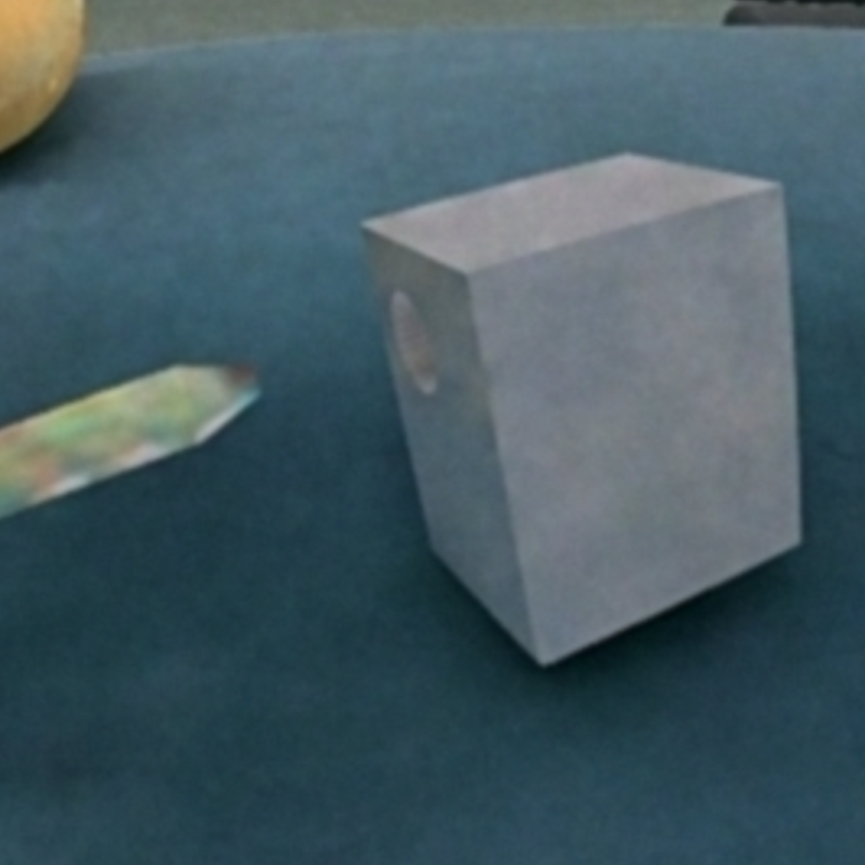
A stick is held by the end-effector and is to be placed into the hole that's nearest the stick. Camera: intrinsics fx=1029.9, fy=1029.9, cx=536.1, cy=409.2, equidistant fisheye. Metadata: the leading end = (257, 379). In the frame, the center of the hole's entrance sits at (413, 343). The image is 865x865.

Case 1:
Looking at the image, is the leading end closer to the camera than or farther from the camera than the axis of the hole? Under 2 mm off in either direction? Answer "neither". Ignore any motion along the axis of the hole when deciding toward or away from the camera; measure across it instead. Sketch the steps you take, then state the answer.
Leading end at (257, 379), hole at (413, 343)
Gap along the axis ≈ 21.1 mm
Pushed straight in, it lands at (389, 336)
Its miss has a component of 20.6 px farther from the camera
Scale that way ≈ 1.89 px/mm
Offset = 20.6 / 1.89 = 10.9 mm
Answer: farther
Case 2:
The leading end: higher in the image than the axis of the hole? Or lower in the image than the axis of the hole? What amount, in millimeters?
1.9 mm higher
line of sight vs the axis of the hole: 73 deg
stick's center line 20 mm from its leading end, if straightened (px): (128, 423)
